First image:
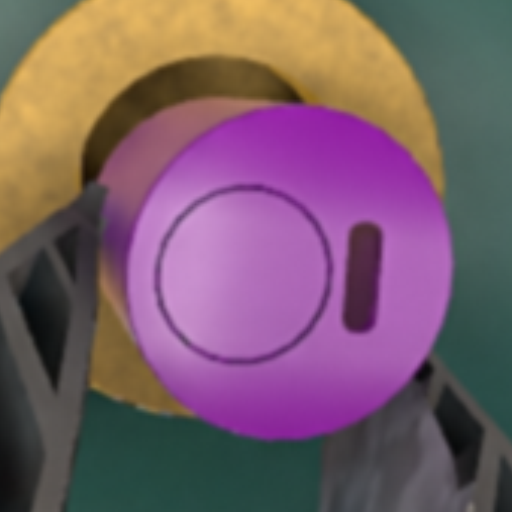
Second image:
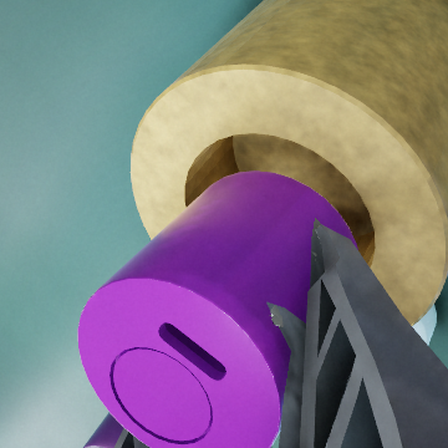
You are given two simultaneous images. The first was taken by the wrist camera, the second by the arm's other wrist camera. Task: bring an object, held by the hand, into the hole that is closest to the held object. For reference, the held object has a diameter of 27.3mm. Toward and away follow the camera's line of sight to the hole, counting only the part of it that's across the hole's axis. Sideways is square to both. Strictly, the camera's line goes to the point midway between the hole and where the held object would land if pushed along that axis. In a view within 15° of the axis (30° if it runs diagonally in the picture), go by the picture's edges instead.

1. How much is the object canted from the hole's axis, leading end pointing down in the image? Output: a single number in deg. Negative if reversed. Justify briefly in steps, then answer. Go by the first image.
Leading end at [216, 227]
30 mm back along its center line: [296, 276]
If it were straight, that would be at [246, 297]
The difference has a component of 18.7 px up in the image
At about 12.25 px/mm, that's 18.7 / 12.25 = 1.5 mm
Its tail end leans asin(1.5 / 30) = 3° that way, so its leading end points down in the image
=> 3
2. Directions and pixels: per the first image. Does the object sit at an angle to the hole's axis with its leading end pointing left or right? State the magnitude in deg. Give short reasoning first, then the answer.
Leading end at [216, 227]
30 mm back along its center line: [296, 276]
If it were straight, that would be at [246, 297]
The difference has a component of 50.8 px right
At about 12.52 px/mm, that's 50.8 / 12.52 = 4.1 mm
Its tail end leans asin(4.1 / 30) = 8° that way, so its leading end points left
=> left, 8°
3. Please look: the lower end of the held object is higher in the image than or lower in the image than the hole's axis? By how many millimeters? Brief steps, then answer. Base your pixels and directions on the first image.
Leading end at [216, 227], hole at [216, 197]
Gap along the axis ≈ 5.6 mm
Pushed straight in, it lands at [212, 217]
Its miss has a component of 20.0 px down in the image
Scale that way ≈ 8.92 px/mm
Offset = 20.0 / 8.92 = 2.2 mm
=> lower, 2.2 mm
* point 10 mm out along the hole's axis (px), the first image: [223, 213]
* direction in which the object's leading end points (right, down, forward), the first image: [-0.23, -0.16, 0.96]
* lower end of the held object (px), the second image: [272, 254]
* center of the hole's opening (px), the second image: [274, 223]
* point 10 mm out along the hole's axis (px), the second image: [247, 263]
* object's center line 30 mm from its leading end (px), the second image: [173, 378]
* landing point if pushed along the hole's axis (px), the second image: [286, 232]
